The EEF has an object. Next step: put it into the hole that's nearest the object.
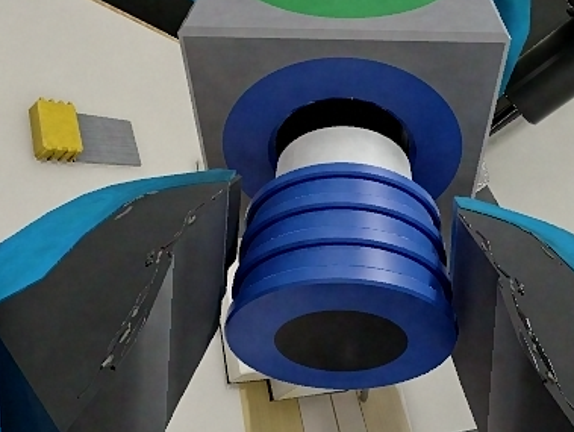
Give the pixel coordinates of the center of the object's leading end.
[343, 170]

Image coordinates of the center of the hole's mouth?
[341, 154]

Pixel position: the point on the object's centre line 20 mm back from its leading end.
[342, 246]

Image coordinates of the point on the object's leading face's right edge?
[409, 172]

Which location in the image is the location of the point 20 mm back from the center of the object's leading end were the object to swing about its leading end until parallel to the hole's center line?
[342, 243]

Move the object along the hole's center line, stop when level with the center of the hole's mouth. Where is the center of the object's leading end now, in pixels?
[343, 162]

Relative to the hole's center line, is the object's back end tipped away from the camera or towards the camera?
away

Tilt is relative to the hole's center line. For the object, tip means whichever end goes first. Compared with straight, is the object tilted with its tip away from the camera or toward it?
It's tilted with its tip toward the camera.

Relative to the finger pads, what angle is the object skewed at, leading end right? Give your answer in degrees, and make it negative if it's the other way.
-1

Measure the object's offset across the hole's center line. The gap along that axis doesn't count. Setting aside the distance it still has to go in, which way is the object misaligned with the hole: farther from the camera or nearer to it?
Farther

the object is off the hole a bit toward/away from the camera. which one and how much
away, 2.6 mm
